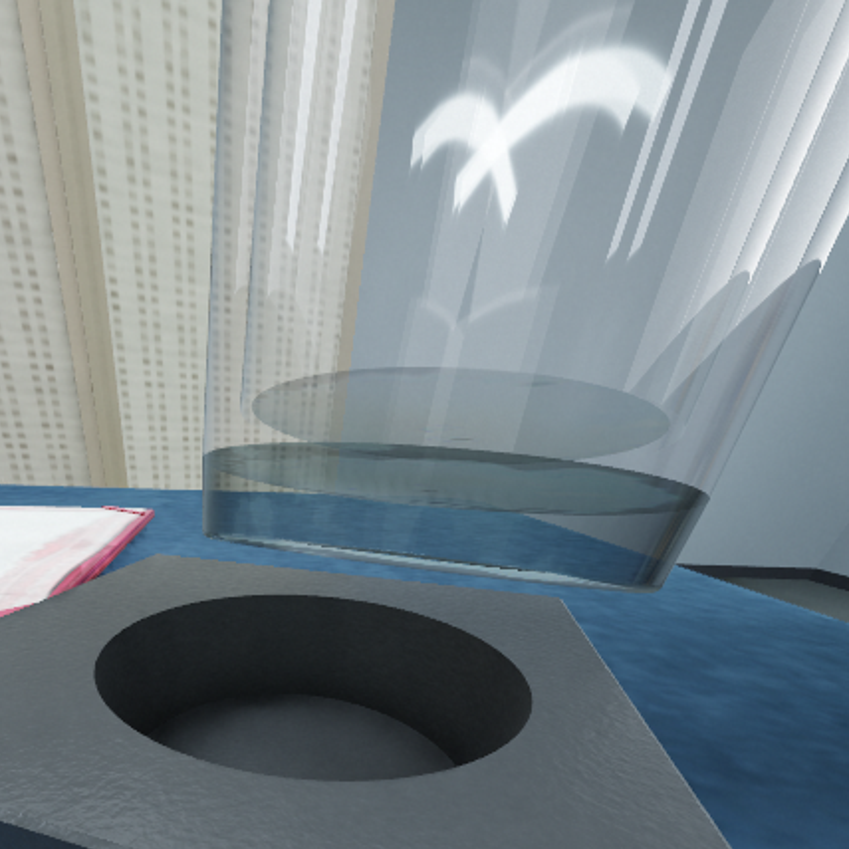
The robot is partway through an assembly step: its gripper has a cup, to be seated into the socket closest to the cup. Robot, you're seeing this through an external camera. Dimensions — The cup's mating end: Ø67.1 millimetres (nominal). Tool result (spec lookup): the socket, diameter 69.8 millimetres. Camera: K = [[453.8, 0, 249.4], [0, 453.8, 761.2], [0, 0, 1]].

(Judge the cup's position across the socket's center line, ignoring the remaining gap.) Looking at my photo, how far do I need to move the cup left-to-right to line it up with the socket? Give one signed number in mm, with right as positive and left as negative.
-13.8 mm
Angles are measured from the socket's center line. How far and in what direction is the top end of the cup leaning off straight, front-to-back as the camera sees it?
10° away from the camera
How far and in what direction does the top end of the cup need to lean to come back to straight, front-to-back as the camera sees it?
10° toward the camera
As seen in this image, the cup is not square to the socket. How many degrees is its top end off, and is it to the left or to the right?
3 degrees, to the right
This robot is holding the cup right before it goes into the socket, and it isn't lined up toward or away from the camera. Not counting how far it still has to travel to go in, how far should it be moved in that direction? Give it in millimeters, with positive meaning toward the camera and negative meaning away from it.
+8.6 mm
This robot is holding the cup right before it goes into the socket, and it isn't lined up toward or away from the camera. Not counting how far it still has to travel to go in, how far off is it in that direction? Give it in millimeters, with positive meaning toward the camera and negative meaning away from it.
-8.6 mm
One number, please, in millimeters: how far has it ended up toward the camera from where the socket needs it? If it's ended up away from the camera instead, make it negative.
-8.6 mm
